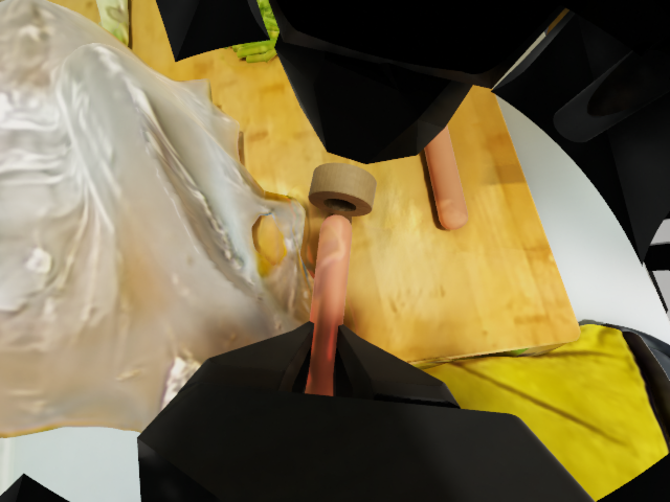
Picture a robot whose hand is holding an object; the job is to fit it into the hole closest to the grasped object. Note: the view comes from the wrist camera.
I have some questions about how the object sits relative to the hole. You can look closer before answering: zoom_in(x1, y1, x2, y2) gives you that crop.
zoom_in(270, 150, 430, 310)
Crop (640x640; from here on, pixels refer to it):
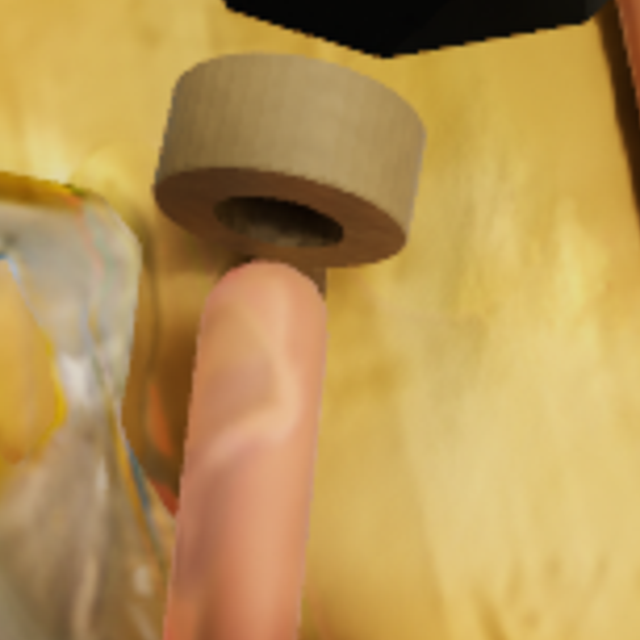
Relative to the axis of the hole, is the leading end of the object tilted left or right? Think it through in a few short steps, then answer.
Leading end at (271, 262)
50 mm back along its center line: (233, 607)
If it were straight, that would be at (204, 603)
The difference has a component of 29.3 px right
At about 7.13 px/mm, that's 29.3 / 7.13 = 4.1 mm
Its rear end leans asin(4.1 / 50) = 5° that way, so its leading end points left
Answer: left
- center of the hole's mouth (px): (278, 224)
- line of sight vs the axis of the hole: 71°
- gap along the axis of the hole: 6.9 mm
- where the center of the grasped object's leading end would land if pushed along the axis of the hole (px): (280, 217)
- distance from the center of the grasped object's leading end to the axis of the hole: 2.9 mm
